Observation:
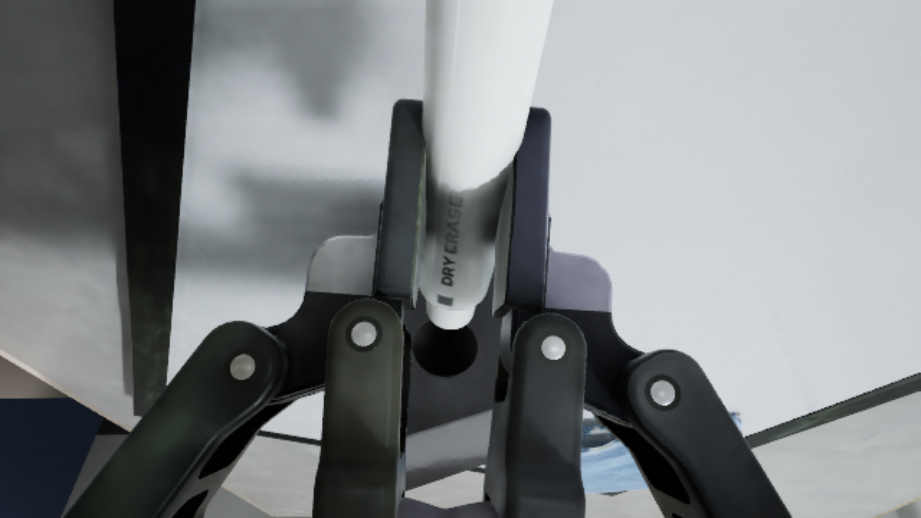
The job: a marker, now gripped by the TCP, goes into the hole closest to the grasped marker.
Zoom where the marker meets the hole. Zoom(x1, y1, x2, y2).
zoom(280, 90, 660, 470)
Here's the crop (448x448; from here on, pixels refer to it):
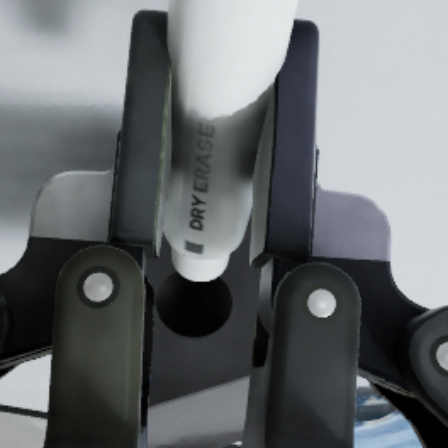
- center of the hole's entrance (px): (194,301)
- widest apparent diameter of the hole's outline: 77 px
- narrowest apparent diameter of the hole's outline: 69 px
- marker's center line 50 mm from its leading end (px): (218,109)
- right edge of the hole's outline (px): (232,304)
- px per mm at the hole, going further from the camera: 3.4
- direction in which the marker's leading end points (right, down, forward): [-0.08, 0.59, 0.80]
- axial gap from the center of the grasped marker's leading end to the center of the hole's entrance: 25.1 mm
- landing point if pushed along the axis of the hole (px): (195,308)
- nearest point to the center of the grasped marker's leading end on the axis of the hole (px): (198,251)
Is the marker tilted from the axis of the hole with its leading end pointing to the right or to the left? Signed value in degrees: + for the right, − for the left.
-1
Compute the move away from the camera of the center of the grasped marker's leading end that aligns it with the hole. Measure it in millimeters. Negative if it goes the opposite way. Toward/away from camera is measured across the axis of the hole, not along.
1.9
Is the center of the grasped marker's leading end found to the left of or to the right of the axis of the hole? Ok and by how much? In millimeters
right, 0.5 mm
